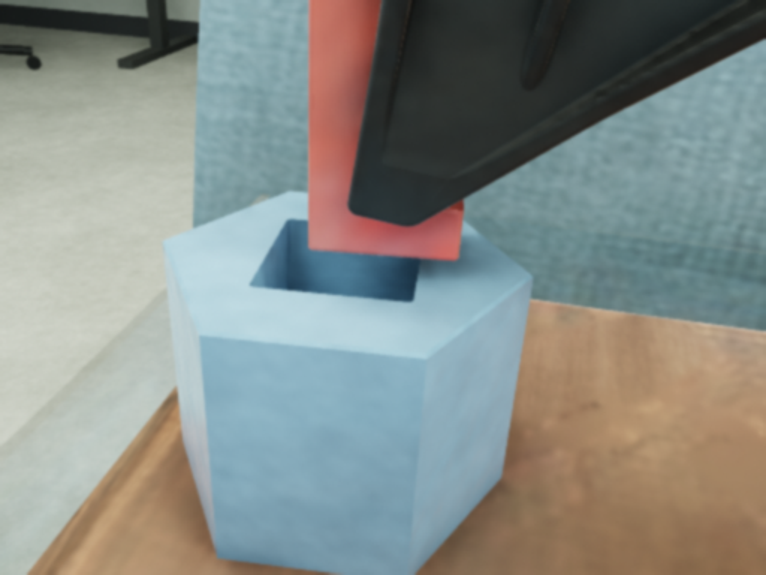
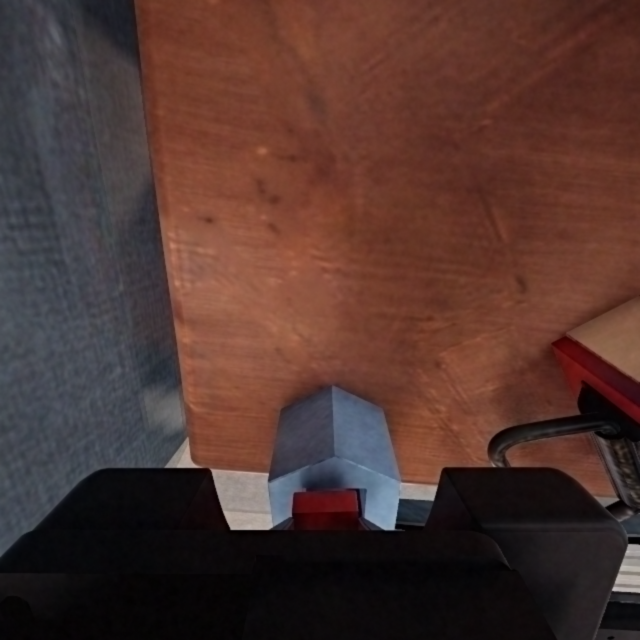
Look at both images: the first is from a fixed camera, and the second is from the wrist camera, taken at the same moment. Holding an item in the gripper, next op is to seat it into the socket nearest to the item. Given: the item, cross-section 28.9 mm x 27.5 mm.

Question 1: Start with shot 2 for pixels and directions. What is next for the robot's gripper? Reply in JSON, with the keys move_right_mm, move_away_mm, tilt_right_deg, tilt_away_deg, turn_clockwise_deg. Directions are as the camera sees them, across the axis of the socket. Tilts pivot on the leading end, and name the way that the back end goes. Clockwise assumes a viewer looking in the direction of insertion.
{"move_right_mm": 3.8, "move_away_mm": 8.0, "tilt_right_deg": 0, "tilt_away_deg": 0, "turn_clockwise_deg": 3}
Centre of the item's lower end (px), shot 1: [387, 225]
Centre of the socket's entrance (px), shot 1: [344, 256]
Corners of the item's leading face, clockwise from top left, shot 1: [328, 193], [455, 202], [458, 262], [307, 251]
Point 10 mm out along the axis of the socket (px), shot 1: [345, 209]
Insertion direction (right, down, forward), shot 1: [-0.05, 0.88, 0.48]
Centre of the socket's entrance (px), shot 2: [334, 508]
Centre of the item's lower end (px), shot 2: [326, 509]
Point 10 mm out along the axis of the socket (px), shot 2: [334, 528]
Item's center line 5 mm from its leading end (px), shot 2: [326, 520]
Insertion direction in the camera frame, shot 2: [0.01, -0.43, 0.90]
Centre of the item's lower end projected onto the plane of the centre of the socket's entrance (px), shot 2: [326, 498]
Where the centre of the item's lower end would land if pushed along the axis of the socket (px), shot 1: [386, 251]

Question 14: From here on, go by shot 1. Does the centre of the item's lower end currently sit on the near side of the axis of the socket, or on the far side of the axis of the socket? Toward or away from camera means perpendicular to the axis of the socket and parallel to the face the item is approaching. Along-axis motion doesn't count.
Far side

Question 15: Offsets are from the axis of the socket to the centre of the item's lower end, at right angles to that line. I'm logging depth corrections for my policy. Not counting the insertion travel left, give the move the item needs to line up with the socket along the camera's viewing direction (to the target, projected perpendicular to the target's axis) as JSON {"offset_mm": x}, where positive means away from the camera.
{"offset_mm": -3.0}
